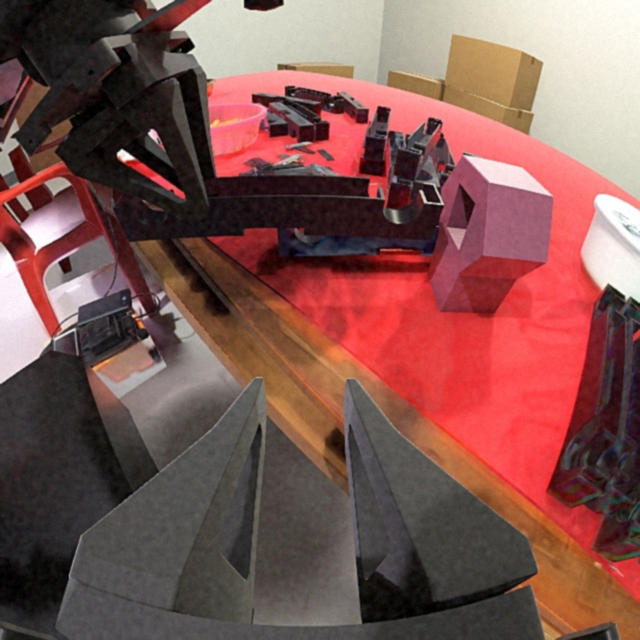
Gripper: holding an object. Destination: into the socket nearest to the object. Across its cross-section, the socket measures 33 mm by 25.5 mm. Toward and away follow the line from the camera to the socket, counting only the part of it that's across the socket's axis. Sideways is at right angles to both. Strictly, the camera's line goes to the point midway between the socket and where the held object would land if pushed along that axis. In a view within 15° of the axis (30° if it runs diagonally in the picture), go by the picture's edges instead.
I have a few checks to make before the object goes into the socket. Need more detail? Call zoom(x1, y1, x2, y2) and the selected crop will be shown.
zoom(280, 50, 520, 290)
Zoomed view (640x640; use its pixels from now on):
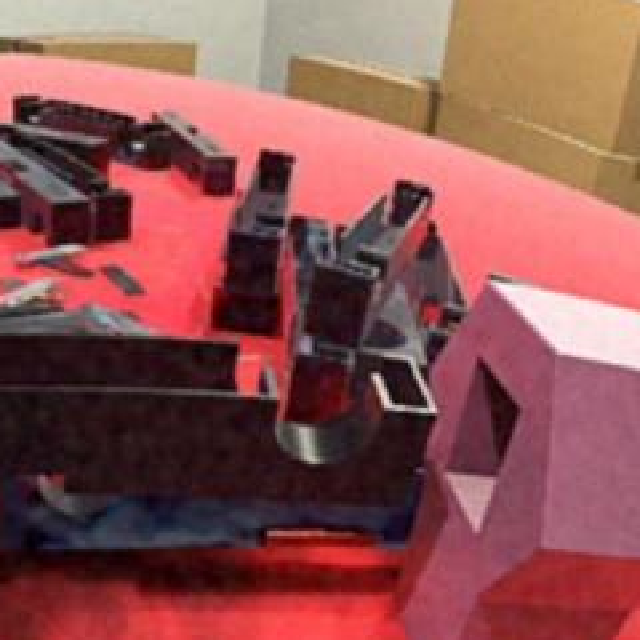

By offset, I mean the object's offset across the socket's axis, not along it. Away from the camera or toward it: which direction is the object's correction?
Toward the camera.

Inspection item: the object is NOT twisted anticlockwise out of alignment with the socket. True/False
True

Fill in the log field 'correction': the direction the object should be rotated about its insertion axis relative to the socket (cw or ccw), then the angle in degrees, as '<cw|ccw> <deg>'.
ccw 9

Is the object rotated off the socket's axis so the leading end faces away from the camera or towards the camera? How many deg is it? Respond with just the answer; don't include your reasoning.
away, 1°

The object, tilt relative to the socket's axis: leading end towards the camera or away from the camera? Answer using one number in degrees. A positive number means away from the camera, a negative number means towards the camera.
+1

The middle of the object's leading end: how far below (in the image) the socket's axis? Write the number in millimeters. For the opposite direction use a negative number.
-0.5

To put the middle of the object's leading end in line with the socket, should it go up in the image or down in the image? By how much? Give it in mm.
down, 0.5 mm

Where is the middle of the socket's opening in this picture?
[479, 443]

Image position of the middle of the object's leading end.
[407, 433]

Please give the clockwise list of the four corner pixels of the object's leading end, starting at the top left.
[412, 357], [438, 414], [401, 508], [380, 449]

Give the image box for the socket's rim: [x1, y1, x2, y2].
[443, 354, 520, 534]

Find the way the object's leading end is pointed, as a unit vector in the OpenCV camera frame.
[1.00, 0.01, 0.05]

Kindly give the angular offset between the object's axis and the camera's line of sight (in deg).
68°

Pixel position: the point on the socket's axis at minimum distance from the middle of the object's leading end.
[421, 436]

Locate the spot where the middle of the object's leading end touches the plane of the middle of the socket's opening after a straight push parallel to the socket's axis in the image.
[462, 439]
